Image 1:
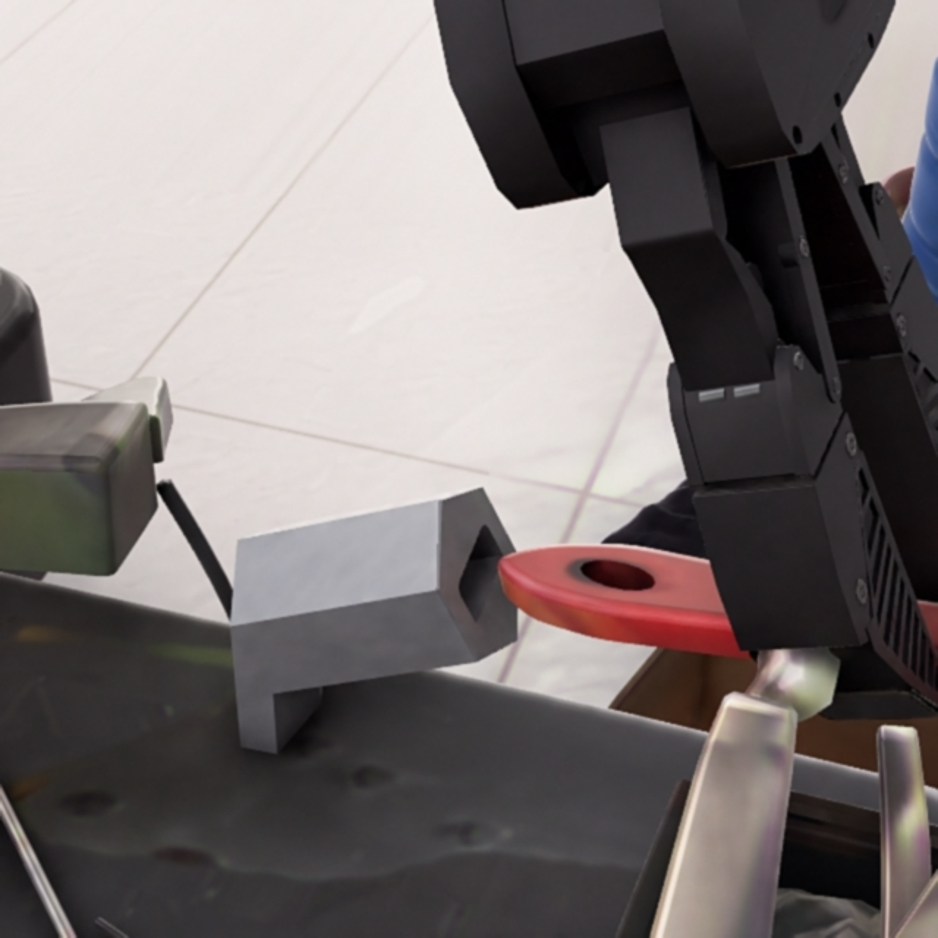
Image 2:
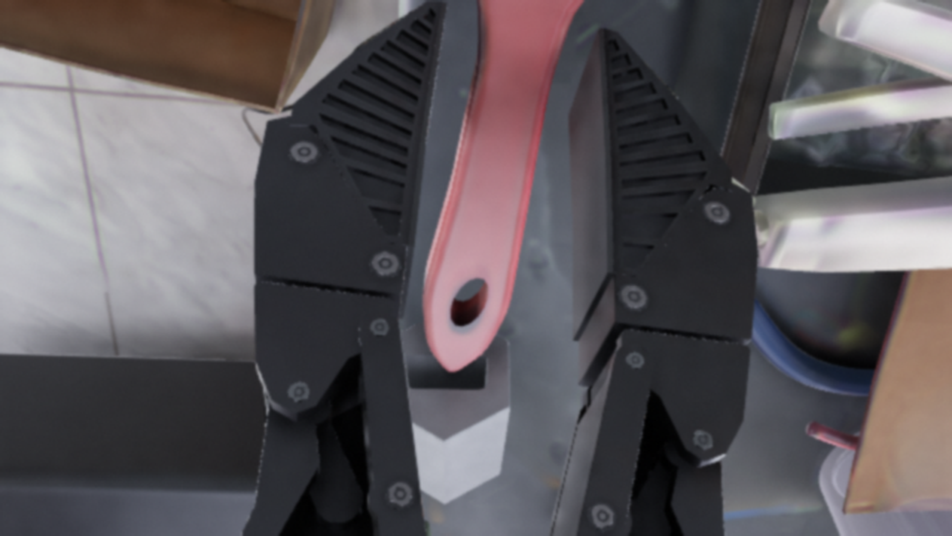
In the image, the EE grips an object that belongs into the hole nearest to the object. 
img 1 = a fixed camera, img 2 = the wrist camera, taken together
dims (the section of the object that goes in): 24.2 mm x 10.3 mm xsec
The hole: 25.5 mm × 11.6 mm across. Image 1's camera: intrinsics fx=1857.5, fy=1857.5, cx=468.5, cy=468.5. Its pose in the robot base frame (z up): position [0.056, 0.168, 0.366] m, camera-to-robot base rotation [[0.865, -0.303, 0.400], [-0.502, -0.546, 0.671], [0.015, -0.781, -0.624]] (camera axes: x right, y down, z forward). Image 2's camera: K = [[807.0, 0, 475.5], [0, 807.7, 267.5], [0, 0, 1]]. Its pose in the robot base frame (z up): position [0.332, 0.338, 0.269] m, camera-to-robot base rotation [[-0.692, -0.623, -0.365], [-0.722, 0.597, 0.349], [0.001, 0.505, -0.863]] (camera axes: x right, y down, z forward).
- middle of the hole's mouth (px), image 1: (480, 571)
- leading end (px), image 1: (500, 573)
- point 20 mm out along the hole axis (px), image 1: (555, 558)
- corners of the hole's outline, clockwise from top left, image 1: (484, 519), (503, 555), (476, 624), (456, 588)
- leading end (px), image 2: (451, 362)
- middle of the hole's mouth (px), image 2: (446, 372)
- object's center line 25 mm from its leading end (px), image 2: (464, 303)
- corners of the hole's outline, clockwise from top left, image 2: (405, 354), (487, 356), (487, 390), (403, 388)
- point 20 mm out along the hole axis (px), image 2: (445, 340)
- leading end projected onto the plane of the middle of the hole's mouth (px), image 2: (451, 371)
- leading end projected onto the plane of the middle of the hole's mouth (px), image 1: (479, 577)
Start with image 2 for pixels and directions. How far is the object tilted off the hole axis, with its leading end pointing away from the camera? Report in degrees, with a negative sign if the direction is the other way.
-16
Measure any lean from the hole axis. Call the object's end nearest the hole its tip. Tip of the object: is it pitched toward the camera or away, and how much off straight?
Toward, 16°
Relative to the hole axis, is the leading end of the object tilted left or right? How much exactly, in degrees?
8° left
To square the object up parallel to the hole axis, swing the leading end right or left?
right
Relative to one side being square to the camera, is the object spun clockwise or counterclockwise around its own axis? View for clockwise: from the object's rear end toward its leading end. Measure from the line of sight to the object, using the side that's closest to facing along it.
counterclockwise
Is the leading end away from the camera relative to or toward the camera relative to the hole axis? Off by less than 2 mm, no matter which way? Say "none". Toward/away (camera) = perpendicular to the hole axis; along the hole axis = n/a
none
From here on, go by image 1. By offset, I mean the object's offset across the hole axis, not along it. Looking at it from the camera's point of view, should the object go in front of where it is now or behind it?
behind
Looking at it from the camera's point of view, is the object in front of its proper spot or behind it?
front
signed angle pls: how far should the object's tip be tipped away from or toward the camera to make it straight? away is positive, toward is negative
+3°
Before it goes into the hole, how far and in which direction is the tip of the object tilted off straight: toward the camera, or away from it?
3° toward the camera
